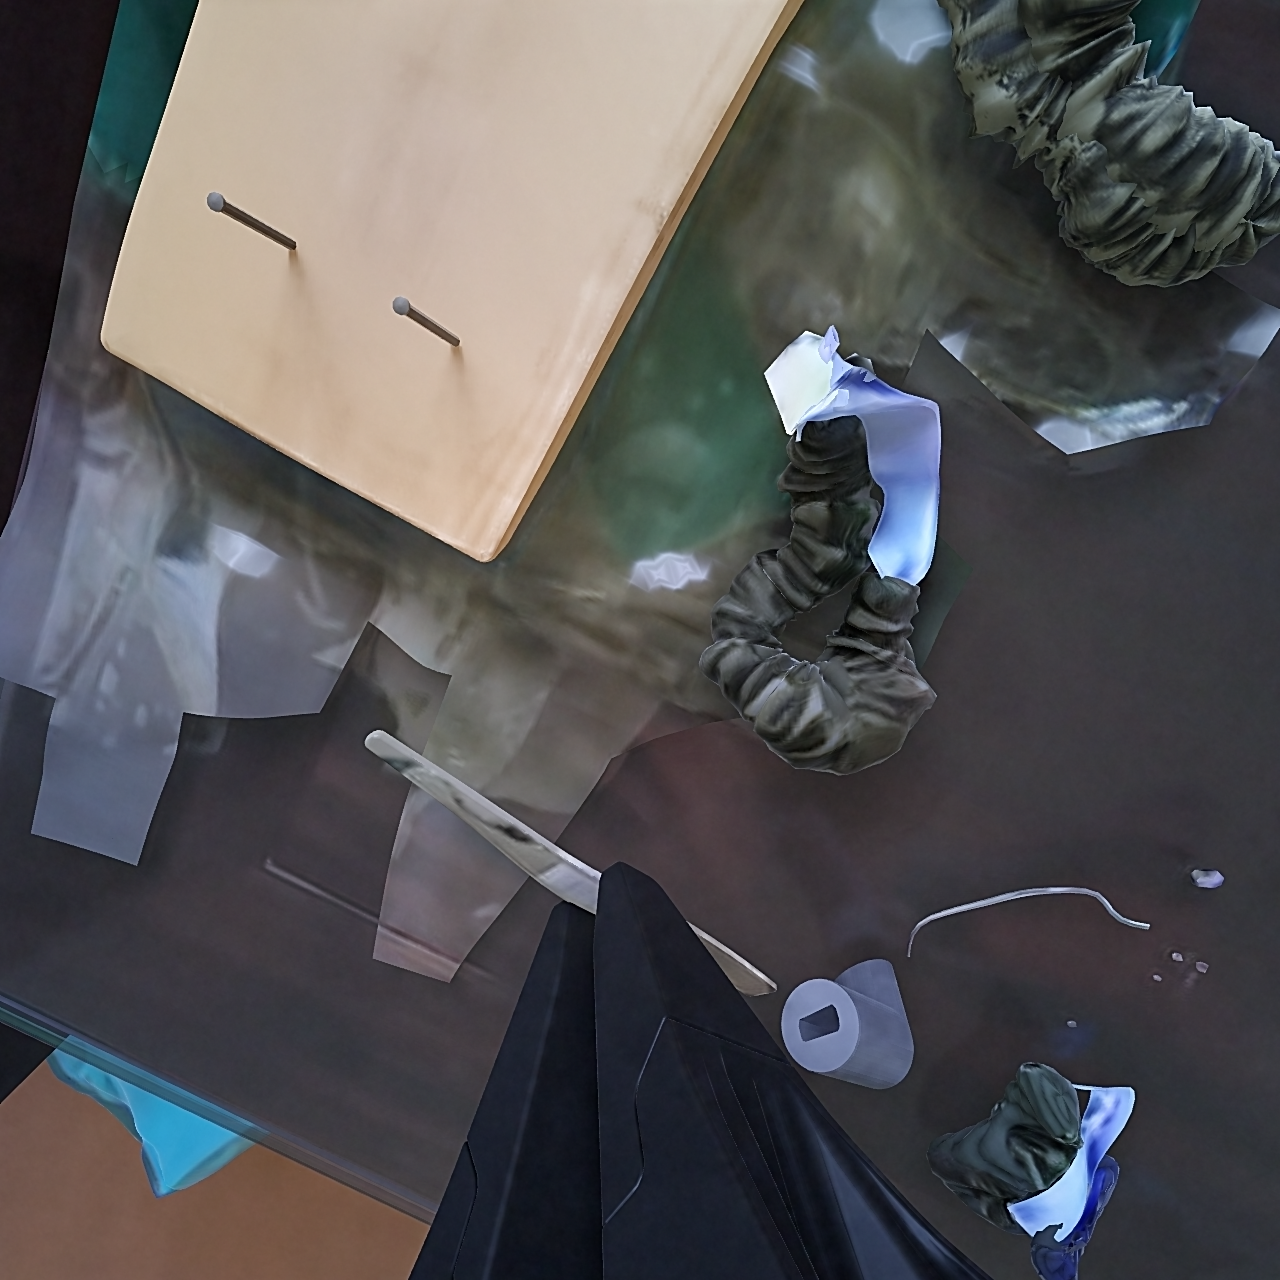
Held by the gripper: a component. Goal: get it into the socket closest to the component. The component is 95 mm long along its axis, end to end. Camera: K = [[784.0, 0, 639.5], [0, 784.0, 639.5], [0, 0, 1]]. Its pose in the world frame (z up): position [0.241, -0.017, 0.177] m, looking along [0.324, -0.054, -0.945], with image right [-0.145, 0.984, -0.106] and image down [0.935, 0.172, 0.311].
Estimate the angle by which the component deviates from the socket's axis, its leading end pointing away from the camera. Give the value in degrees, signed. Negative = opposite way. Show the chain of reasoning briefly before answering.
If it were straight, the component would be seen about 31° from end-on
It's seen about 37° from end-on
Its back end leans 37 - 31 = 6° further from the camera, so its leading end points nearer to the camera
Final answer: -6
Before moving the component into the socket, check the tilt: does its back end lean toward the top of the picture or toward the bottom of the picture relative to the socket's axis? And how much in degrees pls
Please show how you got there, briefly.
Leading end at [766, 992]
50 mm back along its center line: [597, 885]
If it were straight, that would be at [601, 928]
The difference has a component of 40.3 px toward the top of the picture
At about 6.78 px/mm, that's 40.3 / 6.78 = 5.9 mm
Its back end leans asin(5.9 / 50) = 7° that way, so its leading end points toward the bottom of the picture
Final answer: Up, 7°
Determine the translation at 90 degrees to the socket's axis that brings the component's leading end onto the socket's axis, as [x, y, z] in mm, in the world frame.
[-0.1, 3.7, 4.5]
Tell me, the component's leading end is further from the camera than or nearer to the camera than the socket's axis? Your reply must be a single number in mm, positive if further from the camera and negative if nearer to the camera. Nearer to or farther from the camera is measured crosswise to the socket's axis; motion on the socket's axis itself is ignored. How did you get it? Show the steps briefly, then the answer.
Leading end at [766, 992], socket at [818, 1024]
Gap along the axis ≈ 12.5 mm
Pushed straight in, it lands at [797, 1003]
Its miss has a component of 25.3 px further from the camera
Scale that way ≈ 4.65 px/mm
Offset = 25.3 / 4.65 = 5.4 mm
Final answer: 5.4
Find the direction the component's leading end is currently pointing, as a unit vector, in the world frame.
[0.62, 0.68, -0.39]
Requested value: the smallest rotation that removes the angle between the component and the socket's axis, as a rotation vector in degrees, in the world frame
[-6, 6, 1]
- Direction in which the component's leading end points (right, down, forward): [0.62, 0.58, 0.53]
